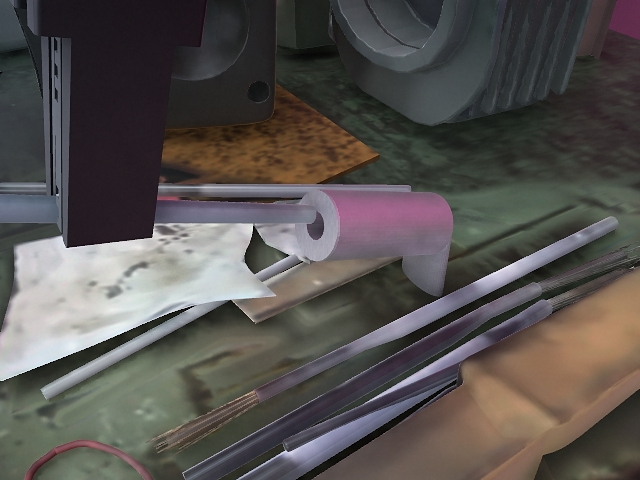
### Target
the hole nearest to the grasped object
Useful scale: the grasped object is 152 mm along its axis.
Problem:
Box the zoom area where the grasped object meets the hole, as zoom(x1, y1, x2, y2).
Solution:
zoom(220, 160, 340, 280)
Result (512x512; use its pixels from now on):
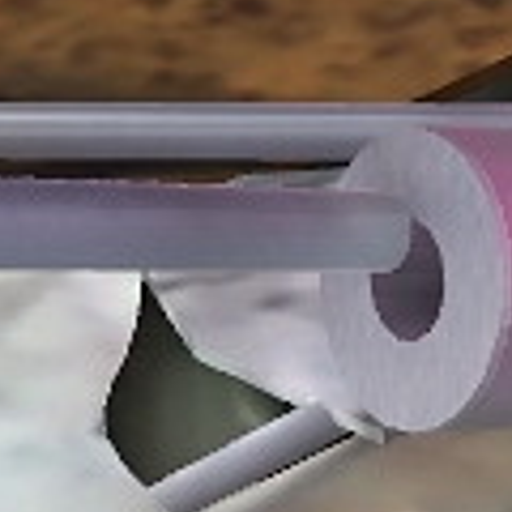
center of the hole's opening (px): (406, 279)
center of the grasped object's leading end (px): (386, 231)
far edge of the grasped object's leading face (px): (362, 231)
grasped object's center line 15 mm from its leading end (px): (167, 229)
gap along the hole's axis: 0.8 mm
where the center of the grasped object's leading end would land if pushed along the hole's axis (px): (397, 231)

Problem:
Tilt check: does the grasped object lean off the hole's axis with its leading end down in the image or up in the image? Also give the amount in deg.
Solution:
down, 1 degree

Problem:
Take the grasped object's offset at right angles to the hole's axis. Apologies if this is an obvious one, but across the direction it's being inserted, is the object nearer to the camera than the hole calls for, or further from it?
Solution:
further
